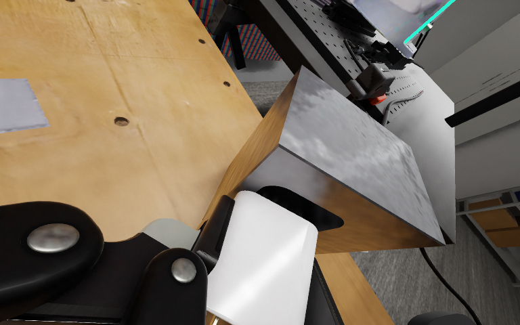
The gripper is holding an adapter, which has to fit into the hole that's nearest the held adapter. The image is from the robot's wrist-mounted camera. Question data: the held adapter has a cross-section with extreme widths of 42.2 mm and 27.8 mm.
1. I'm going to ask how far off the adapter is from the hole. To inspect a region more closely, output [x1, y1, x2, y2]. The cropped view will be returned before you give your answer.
[170, 85, 410, 325]
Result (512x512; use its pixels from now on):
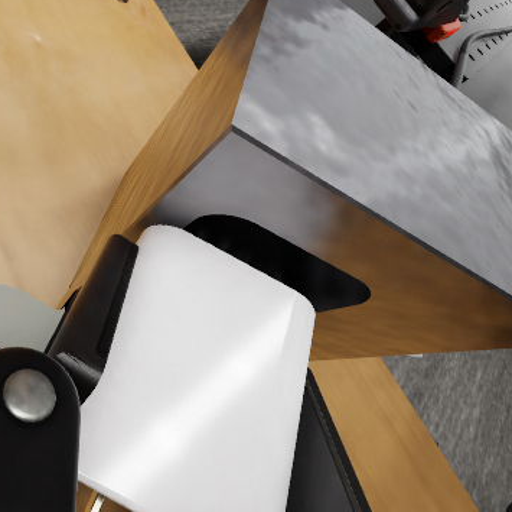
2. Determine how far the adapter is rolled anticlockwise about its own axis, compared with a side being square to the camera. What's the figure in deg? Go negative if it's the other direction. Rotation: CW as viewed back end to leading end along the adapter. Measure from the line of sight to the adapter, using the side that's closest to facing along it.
-12
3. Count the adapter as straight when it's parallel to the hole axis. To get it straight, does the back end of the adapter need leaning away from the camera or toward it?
Away from the camera
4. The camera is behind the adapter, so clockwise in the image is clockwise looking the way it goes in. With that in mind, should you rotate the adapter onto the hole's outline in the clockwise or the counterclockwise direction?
Rotate it in the clockwise direction.
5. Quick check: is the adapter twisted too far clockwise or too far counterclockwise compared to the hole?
counterclockwise
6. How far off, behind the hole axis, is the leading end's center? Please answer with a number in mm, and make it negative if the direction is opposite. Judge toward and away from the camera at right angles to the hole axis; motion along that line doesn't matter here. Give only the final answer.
4.2
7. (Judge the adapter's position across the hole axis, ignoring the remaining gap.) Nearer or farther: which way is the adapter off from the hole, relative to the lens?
Farther
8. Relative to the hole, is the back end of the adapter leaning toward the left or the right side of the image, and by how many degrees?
Toward the left side, 6 degrees
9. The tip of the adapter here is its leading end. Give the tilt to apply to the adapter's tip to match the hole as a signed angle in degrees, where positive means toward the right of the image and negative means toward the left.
-6°
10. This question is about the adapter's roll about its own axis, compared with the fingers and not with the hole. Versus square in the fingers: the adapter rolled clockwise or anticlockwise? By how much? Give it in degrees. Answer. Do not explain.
anticlockwise, 12°
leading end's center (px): (218, 283)
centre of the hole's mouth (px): (265, 270)
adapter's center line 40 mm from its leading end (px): (140, 497)
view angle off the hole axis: 65°
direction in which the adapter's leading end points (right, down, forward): [0.36, -0.65, 0.66]
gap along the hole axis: 4.2 mm
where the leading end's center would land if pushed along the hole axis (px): (222, 267)
